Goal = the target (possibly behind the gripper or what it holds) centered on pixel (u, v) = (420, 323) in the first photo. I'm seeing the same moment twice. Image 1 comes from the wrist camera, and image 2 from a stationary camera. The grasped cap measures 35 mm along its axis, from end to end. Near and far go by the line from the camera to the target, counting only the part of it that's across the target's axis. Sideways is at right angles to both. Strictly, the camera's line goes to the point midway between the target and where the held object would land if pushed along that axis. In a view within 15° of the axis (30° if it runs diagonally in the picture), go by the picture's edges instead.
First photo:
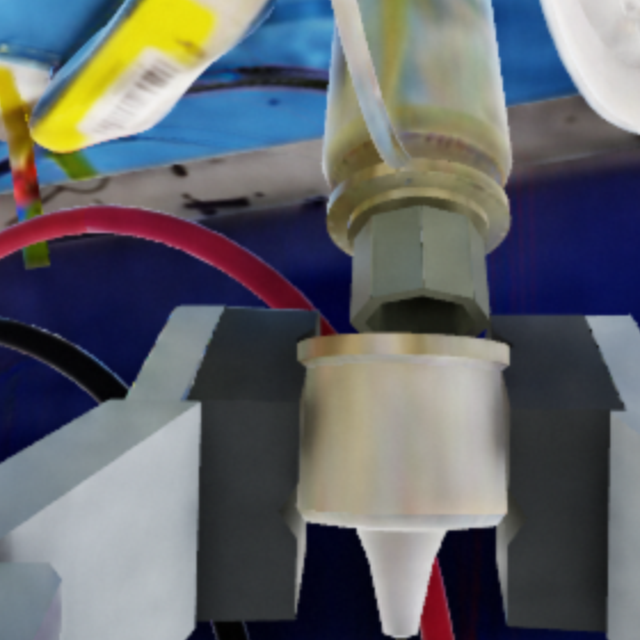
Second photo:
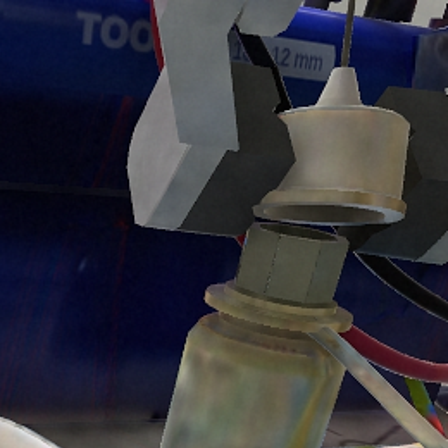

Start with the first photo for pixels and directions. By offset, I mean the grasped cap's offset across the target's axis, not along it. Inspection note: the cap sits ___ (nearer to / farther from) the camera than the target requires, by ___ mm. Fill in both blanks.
Nearer to, 2.0 mm
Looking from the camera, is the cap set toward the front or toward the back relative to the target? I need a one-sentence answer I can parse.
It is set toward the front.
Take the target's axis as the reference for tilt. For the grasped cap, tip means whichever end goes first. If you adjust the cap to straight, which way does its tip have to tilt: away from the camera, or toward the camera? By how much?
Away from the camera, 16.8 degrees
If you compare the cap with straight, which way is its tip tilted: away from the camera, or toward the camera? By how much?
Toward the camera, 16.8 degrees
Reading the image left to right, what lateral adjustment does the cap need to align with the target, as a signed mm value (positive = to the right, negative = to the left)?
+1.7 mm
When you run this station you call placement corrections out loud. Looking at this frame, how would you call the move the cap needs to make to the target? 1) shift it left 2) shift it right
2
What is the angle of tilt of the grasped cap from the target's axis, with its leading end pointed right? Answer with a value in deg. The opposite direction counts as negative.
1.2
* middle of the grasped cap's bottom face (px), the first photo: (403, 347)
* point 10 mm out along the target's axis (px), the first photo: (423, 443)
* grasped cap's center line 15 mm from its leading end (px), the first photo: (400, 561)
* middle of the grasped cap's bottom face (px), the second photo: (323, 214)
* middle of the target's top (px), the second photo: (297, 232)
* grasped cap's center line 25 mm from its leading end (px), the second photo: (350, 25)
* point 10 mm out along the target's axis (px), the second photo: (318, 158)
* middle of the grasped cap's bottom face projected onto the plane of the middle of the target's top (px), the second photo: (316, 236)
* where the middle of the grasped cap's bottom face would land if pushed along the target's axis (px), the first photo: (403, 313)
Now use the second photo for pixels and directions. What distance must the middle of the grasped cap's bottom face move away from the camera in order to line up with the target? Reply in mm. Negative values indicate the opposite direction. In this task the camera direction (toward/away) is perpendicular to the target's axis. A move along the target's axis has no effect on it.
0.9
